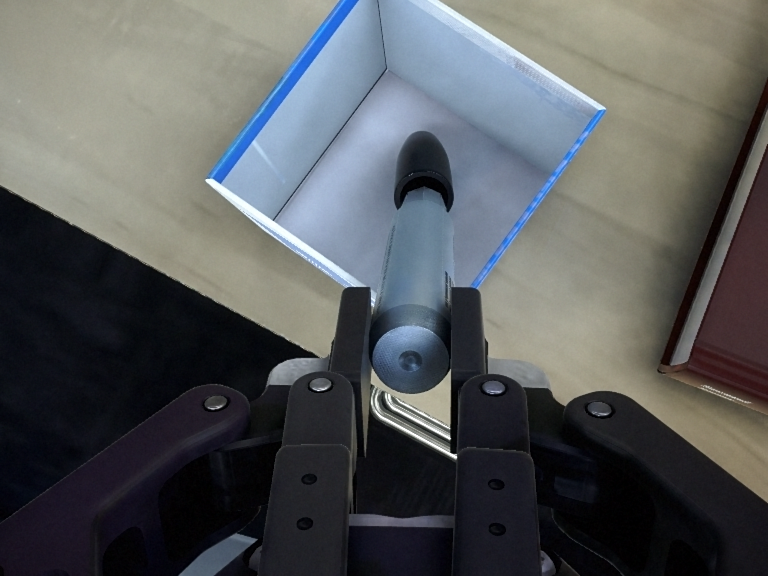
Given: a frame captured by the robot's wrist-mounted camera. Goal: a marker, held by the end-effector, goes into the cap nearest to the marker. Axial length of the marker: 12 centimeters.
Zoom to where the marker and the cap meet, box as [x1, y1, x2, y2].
[340, 150, 530, 340]
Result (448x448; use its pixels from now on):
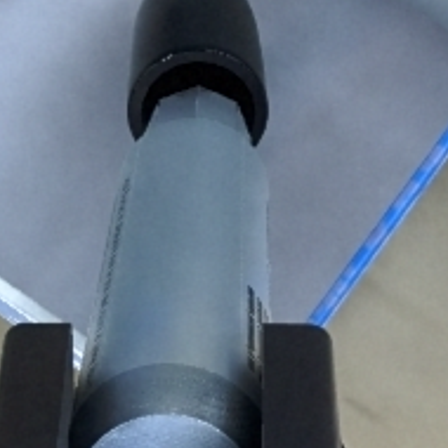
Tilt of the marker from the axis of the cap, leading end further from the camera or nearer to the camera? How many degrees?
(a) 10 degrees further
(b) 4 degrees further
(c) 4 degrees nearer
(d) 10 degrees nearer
a
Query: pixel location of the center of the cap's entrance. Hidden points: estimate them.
(198, 114)
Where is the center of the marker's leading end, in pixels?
(197, 137)
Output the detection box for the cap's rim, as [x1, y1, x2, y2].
[141, 61, 255, 164]
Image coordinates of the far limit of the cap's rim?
(199, 165)
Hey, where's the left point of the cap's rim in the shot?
(140, 116)
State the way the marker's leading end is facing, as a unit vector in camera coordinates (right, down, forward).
[0.07, -0.39, 0.92]
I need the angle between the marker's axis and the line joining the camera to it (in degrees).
17
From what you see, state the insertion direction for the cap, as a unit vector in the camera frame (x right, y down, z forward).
[0.03, -0.53, 0.84]
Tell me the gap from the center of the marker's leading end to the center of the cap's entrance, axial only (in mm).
8.5
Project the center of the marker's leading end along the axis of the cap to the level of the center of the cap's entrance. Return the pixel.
(196, 113)
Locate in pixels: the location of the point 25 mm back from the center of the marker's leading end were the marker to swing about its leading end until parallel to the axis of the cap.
(199, 217)
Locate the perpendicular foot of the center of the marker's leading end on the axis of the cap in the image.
(198, 138)
